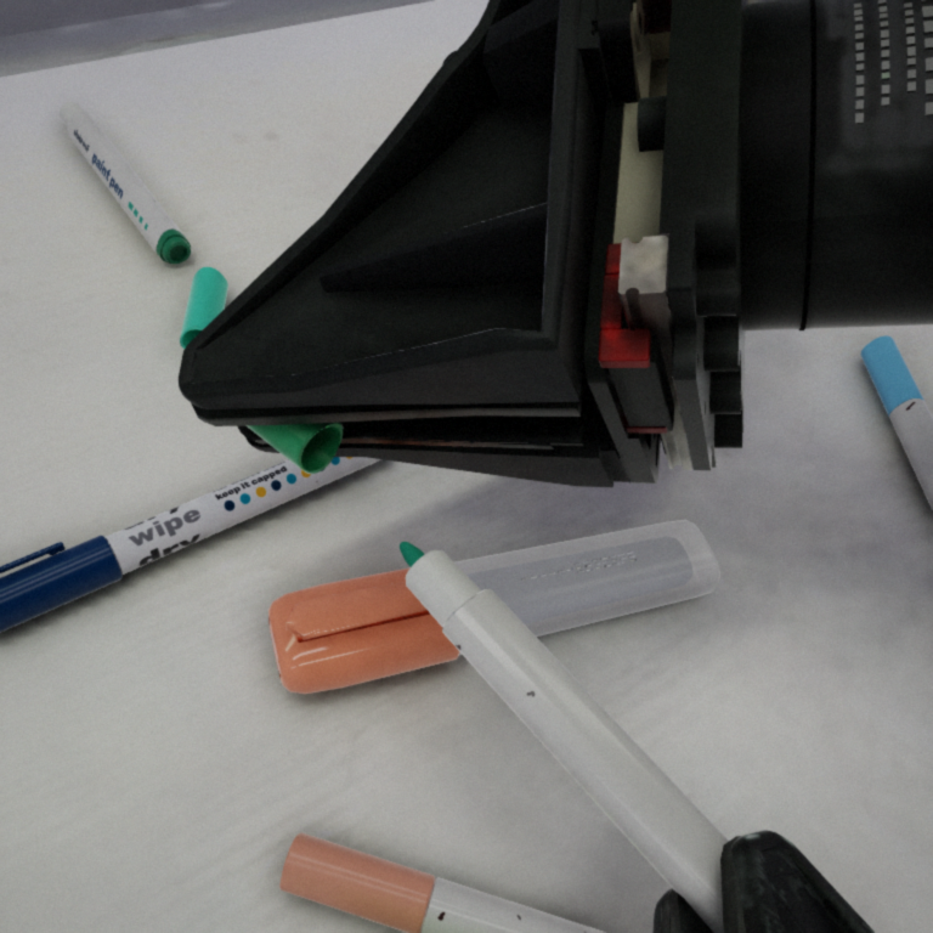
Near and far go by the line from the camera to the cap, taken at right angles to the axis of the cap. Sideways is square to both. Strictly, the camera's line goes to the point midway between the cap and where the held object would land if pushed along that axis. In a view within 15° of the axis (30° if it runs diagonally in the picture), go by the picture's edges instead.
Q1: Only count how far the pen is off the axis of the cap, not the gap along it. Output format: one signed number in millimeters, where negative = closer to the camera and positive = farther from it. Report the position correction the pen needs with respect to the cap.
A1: -6
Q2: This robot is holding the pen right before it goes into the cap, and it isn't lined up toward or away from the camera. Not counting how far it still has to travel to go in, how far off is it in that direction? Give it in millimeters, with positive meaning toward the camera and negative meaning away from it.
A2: -6 mm
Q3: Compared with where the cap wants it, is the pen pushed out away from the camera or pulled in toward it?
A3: Pushed out
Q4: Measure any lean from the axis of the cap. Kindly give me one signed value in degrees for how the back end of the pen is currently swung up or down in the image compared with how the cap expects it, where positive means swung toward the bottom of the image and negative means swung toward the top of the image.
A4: +9°
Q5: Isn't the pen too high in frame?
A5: No
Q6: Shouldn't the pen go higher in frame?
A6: Yes
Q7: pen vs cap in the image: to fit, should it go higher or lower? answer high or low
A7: high
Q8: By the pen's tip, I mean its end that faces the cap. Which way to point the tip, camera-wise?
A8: Away from the camera.
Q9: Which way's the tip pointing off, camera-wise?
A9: Toward the camera.
